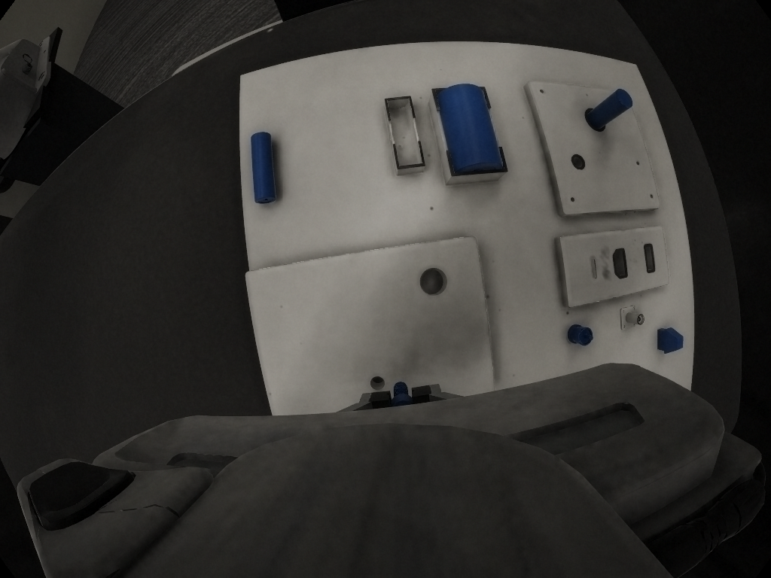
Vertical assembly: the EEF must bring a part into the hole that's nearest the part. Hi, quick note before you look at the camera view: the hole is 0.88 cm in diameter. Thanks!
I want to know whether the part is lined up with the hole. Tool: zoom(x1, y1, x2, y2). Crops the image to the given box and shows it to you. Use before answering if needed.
zoom(350, 340, 450, 440)
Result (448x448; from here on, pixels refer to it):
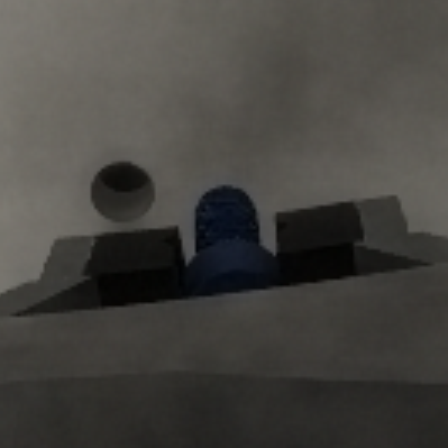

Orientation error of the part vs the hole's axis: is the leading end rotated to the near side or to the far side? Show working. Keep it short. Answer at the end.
If it were straight, the part would be seen about 19° from end-on
It's seen about 25° from end-on
Its rear end leans 25 - 19 = 6° to the far side, so its leading end points to the near side
Final answer: Near side
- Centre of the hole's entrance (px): (122, 193)
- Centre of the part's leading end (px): (225, 213)
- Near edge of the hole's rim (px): (121, 163)
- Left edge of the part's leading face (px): (194, 214)
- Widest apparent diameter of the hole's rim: 63 px
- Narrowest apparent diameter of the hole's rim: 58 px
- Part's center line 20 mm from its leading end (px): (234, 283)
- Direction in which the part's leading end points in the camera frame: [-0.01, -0.13, 0.99]
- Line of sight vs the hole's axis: 18°
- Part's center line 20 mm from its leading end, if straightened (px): (233, 267)
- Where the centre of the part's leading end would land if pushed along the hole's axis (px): (220, 180)
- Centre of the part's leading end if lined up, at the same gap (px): (119, 227)
